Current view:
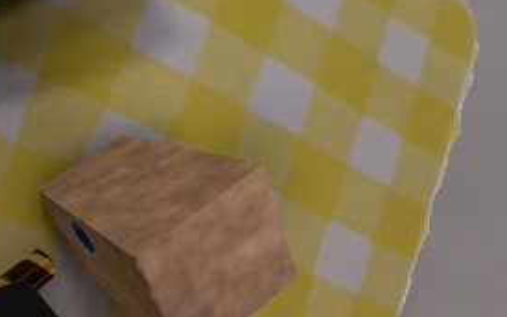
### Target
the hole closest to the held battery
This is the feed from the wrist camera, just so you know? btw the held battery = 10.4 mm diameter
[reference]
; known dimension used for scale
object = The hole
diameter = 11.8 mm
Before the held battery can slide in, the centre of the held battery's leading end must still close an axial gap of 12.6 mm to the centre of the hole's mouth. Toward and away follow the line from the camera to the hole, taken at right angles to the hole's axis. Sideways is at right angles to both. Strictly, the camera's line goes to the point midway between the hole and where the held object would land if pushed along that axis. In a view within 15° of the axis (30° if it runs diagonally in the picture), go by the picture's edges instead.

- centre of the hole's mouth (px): (82, 236)
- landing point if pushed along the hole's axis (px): (81, 237)
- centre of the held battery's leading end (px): (49, 259)
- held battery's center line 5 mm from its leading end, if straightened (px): (36, 268)
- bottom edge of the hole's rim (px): (94, 252)
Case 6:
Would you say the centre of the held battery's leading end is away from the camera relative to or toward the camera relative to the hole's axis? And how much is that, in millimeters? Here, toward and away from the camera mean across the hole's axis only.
Hard to tell from this view: somewhere between 6.0 mm toward and 6.0 mm away. I'd look again from closer, or from another side.
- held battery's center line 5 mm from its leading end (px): (37, 268)
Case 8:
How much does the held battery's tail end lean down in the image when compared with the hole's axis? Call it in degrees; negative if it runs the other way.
3
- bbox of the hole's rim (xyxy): [71, 221, 94, 252]
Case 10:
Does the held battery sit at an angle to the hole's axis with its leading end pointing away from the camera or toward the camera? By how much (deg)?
away, 12°
